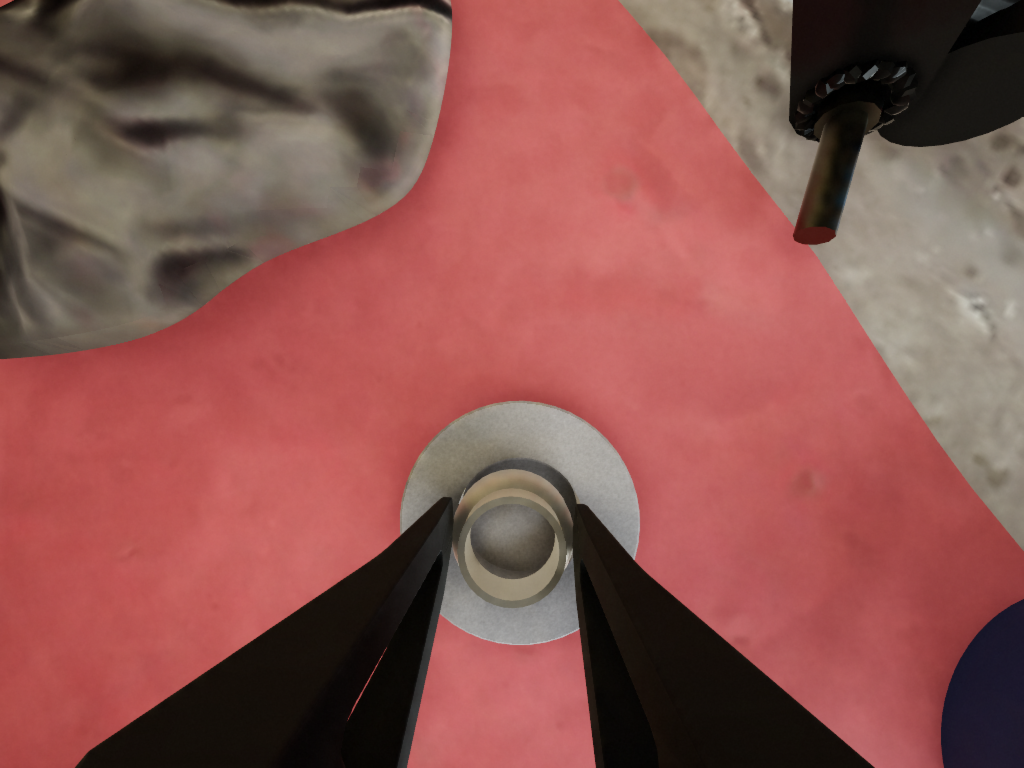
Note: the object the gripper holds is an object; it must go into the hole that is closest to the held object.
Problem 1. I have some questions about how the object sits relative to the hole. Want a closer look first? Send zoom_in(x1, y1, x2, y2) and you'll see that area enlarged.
zoom_in(340, 390, 590, 640)
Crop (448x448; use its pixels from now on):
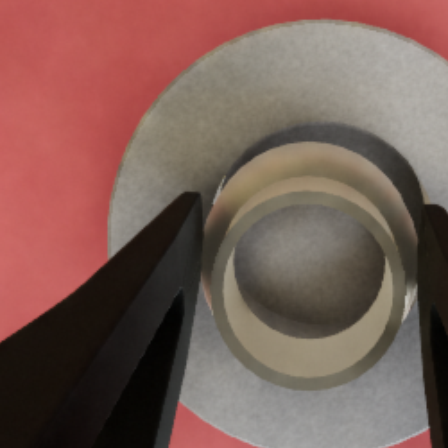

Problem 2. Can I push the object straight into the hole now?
No. Move the object 2.2 mm right. Then slide it straight in.

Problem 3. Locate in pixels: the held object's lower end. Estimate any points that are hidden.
(309, 247)

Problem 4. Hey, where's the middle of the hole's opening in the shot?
(321, 235)

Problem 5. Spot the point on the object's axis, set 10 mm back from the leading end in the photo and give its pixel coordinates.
(308, 269)

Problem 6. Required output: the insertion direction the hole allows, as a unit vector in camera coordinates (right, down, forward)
[0.01, 0.05, 1.00]

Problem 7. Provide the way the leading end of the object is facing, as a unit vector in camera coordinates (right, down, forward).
[0.02, 0.05, 1.00]

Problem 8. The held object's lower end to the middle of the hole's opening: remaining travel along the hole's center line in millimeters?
4.7 mm

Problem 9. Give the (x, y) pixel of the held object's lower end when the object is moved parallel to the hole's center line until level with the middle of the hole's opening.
(309, 238)

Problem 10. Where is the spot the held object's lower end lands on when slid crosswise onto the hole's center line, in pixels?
(322, 244)

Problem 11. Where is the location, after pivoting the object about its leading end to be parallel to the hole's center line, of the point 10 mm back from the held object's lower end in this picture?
(309, 269)
